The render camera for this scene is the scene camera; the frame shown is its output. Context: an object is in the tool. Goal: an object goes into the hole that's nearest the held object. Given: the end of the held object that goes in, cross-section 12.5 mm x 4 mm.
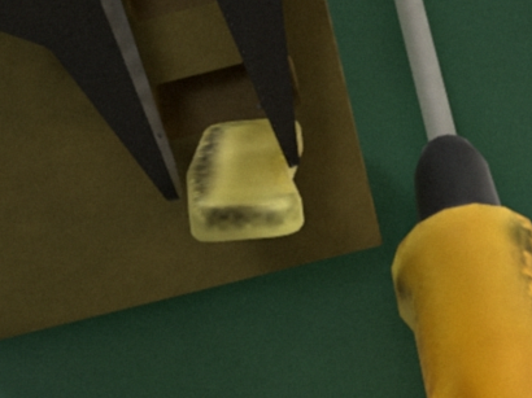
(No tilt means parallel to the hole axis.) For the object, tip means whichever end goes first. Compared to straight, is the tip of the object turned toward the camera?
No
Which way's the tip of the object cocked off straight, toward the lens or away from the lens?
Away
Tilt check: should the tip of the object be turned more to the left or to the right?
left
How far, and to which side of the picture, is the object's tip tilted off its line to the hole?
6.9° to the right
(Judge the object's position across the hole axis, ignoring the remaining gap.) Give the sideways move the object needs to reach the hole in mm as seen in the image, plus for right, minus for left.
-1.8 mm
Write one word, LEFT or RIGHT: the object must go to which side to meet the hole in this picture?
LEFT
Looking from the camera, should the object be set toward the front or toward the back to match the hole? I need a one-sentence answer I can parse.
It should be set toward the back.
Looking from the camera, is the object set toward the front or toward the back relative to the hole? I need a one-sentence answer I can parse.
It is set toward the front.
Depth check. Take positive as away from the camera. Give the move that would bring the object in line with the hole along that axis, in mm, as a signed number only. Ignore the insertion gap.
+1.5
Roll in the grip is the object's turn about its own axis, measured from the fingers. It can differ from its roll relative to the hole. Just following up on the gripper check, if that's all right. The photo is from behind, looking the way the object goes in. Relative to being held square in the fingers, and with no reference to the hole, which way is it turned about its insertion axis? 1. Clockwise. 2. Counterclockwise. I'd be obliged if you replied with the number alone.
1
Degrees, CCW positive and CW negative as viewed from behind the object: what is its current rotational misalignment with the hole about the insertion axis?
-5.6°
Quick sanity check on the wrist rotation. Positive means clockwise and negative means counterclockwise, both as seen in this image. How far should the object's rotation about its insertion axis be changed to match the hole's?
-5.6°
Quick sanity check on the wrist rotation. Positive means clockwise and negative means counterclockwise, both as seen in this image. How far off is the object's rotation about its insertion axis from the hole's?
5.6°
